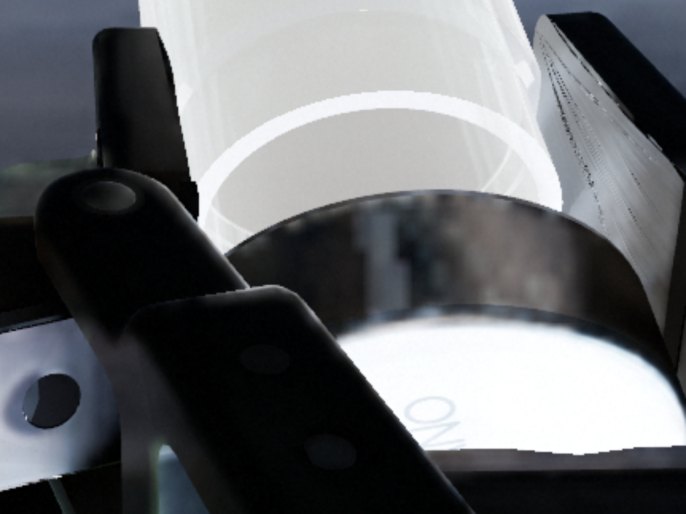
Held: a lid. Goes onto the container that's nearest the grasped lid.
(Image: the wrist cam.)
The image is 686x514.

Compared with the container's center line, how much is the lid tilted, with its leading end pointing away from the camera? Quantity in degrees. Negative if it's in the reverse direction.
-4

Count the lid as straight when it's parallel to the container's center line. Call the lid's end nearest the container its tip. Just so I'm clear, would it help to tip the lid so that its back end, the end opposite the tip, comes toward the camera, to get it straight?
Yes

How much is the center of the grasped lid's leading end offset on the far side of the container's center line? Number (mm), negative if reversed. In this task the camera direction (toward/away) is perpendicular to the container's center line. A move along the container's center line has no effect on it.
-2.6

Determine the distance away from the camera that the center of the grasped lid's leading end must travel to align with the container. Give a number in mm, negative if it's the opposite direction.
2.6

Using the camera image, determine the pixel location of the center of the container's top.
(369, 230)

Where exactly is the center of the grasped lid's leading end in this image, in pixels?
(398, 342)

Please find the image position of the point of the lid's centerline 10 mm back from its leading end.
(419, 437)

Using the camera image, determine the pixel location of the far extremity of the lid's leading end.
(427, 466)

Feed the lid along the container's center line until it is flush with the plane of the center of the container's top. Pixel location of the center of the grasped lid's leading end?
(368, 213)

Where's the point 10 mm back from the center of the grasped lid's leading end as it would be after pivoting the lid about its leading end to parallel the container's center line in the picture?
(419, 432)
